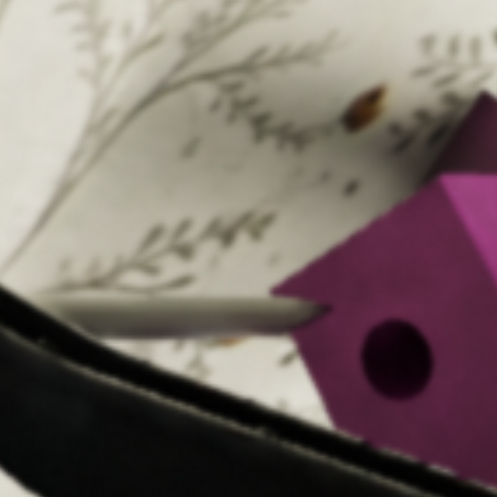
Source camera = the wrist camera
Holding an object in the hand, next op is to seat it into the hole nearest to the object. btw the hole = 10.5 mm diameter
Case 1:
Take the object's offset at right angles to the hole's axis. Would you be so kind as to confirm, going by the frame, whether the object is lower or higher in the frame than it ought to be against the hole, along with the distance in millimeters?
Higher, 6.6 mm

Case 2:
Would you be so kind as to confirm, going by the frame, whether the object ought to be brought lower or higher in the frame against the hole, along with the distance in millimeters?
Lower, 6.6 mm

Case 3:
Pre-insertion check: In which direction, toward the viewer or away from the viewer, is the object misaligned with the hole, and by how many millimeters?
Away from the viewer, 3.3 mm

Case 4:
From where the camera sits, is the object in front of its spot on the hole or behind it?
behind

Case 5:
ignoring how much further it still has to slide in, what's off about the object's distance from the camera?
it's too far

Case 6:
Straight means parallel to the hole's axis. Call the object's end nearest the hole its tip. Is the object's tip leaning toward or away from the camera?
It's leaning away from the camera.

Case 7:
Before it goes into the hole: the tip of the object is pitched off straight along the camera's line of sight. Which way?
Away from the lens

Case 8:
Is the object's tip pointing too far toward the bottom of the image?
Yes

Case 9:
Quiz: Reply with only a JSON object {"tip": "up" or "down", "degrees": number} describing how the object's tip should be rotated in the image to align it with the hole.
{"tip": "up", "degrees": 3.0}
